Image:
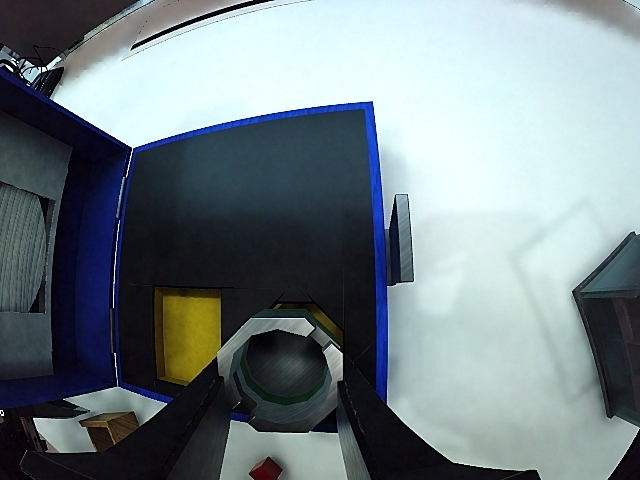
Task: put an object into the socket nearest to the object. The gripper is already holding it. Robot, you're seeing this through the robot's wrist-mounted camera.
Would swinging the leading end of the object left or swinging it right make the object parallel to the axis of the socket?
right

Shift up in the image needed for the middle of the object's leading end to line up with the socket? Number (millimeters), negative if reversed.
0

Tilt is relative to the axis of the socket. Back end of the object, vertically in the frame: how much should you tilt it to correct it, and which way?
3°, up
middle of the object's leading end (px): (286, 356)
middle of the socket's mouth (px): (294, 350)
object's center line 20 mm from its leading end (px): (282, 370)
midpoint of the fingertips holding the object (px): (284, 363)
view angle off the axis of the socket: 20 degrees
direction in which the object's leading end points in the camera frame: [-0.03, 0.14, 0.99]
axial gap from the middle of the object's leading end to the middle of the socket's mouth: 12 mm
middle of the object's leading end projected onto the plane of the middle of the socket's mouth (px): (294, 351)
